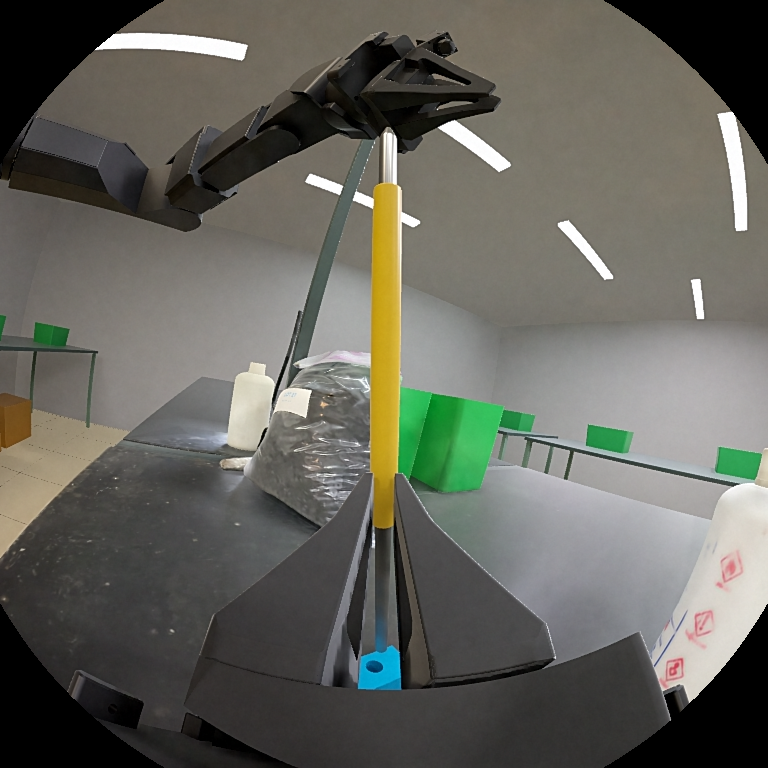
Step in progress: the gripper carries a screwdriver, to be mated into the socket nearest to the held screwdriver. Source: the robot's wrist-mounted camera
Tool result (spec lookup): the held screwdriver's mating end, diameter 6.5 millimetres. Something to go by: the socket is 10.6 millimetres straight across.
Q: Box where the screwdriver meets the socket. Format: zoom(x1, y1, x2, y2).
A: zoom(330, 610, 430, 710)
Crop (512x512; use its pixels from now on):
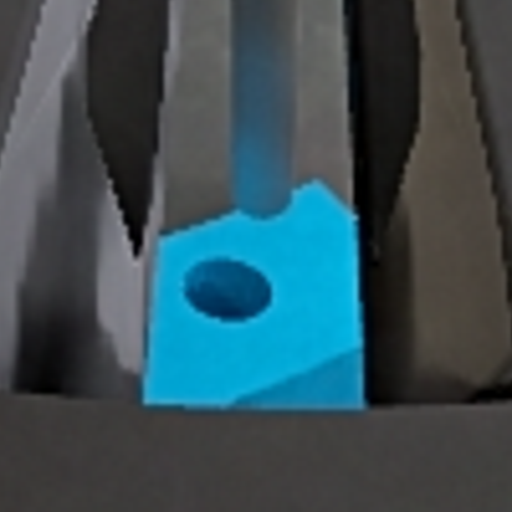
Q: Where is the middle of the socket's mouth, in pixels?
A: [227, 289]
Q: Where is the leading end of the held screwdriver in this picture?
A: [263, 199]
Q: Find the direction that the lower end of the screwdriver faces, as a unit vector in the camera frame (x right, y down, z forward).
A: [-0.01, 0.99, 0.13]
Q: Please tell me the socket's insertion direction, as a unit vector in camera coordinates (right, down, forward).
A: [-0.18, 0.98, -0.02]
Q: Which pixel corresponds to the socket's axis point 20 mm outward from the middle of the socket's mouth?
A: [257, 192]
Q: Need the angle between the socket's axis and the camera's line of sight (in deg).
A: 39°
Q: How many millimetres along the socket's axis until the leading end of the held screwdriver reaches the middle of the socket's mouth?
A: 21 mm
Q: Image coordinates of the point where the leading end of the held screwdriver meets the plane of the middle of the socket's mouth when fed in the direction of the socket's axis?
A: [231, 299]
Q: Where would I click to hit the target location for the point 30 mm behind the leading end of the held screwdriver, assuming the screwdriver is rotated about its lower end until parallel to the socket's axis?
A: [315, 22]
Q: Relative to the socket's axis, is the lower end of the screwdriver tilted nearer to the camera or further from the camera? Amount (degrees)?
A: further, 10°
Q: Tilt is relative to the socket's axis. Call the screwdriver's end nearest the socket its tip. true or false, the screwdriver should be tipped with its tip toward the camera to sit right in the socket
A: true
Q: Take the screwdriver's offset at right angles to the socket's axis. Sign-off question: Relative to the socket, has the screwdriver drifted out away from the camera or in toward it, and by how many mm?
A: In toward the camera, 1 mm
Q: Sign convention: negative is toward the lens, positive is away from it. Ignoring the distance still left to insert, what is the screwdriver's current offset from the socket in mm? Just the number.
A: -1
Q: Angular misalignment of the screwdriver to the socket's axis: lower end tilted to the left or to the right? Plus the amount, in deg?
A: right, 8°
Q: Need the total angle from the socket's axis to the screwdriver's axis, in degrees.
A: 13°
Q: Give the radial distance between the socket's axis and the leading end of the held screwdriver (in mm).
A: 2 mm
